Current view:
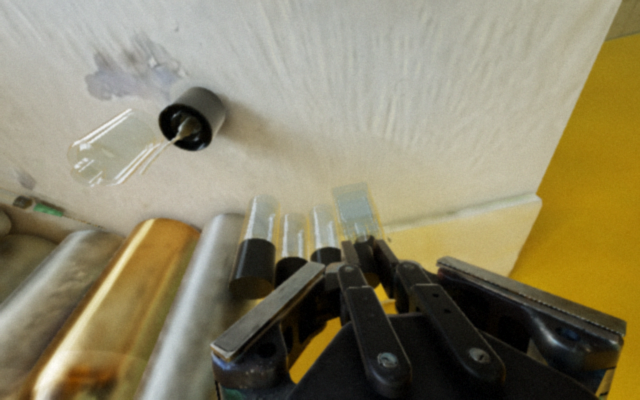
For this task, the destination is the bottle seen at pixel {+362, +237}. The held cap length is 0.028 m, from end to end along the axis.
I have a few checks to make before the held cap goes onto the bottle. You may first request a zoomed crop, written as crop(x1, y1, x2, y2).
crop(300, 190, 400, 290)
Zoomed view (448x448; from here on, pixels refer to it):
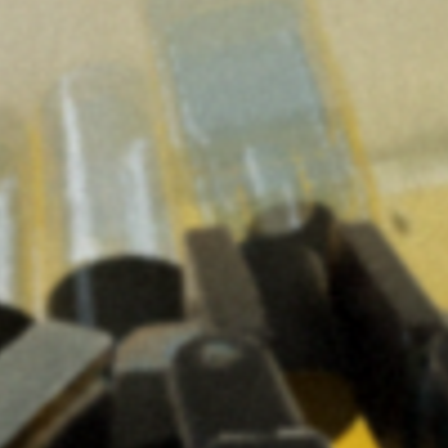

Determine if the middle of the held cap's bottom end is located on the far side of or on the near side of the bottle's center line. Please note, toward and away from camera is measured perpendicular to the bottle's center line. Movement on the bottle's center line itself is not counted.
near side

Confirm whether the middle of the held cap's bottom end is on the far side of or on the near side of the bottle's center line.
near side

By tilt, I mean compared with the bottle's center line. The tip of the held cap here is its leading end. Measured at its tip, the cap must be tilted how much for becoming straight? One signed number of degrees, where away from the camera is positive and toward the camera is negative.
-7.4°

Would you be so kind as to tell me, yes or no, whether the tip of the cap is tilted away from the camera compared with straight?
Yes

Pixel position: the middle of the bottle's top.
[278, 212]

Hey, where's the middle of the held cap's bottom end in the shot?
[263, 278]

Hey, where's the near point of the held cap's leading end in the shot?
[252, 237]

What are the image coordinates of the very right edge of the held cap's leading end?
[320, 265]

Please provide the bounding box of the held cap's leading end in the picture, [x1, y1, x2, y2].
[205, 235, 320, 320]

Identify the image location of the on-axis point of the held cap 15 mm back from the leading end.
[280, 348]

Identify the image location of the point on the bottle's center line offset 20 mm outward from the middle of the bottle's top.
[303, 302]

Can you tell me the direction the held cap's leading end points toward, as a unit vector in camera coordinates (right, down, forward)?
[-0.04, -0.53, 0.85]

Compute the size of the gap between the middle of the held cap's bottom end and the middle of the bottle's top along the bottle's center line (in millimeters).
18

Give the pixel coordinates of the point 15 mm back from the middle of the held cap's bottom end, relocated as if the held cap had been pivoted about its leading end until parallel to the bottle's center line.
[282, 356]

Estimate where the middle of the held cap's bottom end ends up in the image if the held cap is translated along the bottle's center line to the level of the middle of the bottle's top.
[243, 197]
